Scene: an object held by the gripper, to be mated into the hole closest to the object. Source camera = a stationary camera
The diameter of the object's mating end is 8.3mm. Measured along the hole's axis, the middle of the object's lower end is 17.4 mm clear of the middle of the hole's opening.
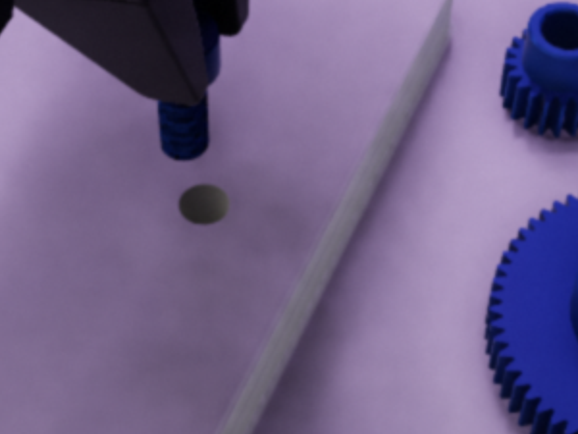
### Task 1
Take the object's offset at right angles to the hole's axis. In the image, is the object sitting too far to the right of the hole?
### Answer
No
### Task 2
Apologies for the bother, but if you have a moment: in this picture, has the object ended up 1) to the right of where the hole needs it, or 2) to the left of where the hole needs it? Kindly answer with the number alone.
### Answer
2
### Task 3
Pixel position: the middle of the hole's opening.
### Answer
(204, 203)
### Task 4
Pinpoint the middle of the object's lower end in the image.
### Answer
(185, 143)
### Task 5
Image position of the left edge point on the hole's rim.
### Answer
(179, 205)
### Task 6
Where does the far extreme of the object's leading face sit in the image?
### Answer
(184, 125)
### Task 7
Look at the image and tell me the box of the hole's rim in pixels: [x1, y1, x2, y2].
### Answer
[179, 184, 229, 223]
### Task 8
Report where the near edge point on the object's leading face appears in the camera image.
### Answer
(186, 162)
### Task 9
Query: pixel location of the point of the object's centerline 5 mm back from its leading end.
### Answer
(184, 125)
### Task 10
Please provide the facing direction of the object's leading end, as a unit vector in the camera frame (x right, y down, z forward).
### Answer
[-0.11, 0.59, 0.80]
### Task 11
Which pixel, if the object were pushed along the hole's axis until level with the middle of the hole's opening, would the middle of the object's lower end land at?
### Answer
(188, 204)
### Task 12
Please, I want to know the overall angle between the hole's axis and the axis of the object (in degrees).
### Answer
1°
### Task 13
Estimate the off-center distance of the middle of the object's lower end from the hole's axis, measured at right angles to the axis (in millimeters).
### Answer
2.8 mm
